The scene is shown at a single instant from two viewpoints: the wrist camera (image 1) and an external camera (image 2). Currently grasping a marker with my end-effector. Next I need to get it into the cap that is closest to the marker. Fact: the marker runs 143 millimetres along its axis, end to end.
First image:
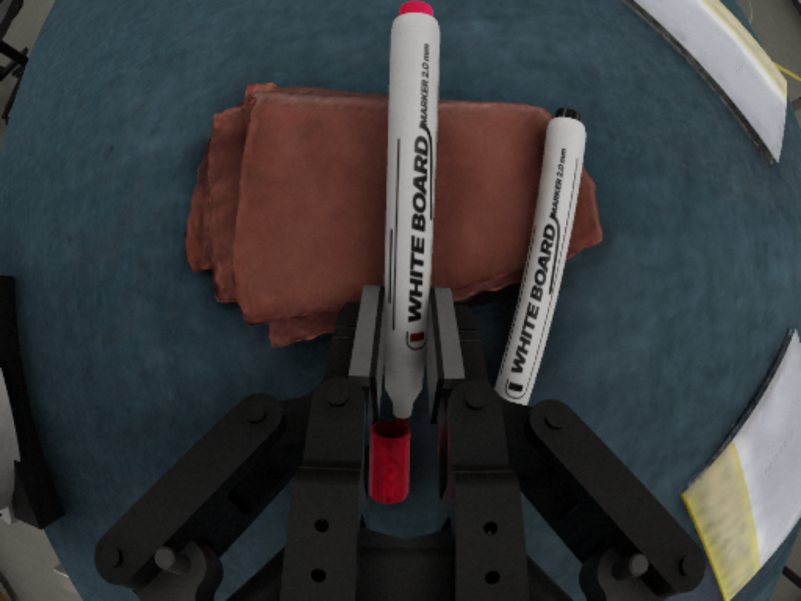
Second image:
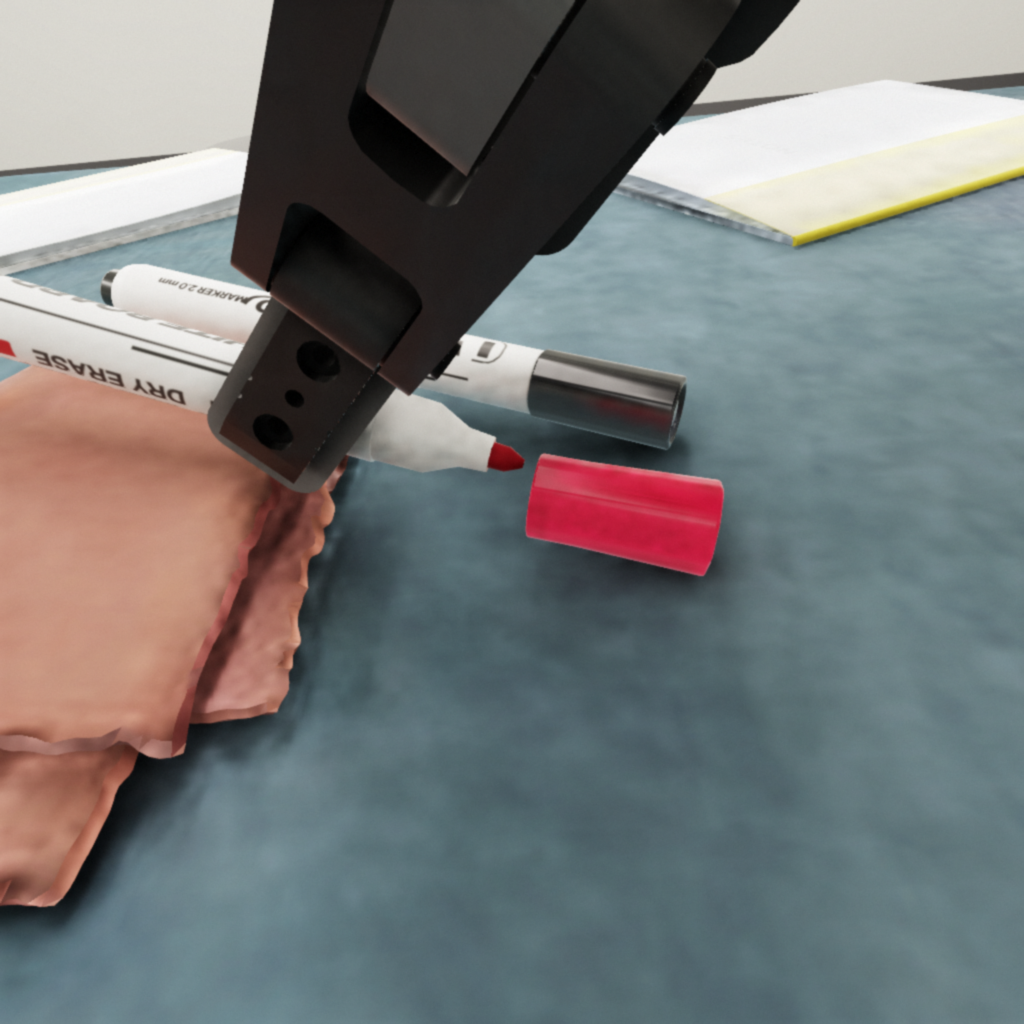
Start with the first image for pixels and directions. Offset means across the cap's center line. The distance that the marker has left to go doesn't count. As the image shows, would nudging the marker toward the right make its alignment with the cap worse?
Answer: Yes

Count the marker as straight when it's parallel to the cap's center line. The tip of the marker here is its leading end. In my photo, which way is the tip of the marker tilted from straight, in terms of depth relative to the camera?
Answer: Away from the camera

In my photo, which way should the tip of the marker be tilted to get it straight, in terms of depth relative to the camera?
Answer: Toward the camera

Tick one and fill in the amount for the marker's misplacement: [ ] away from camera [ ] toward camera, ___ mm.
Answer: Toward camera, 3.2 mm
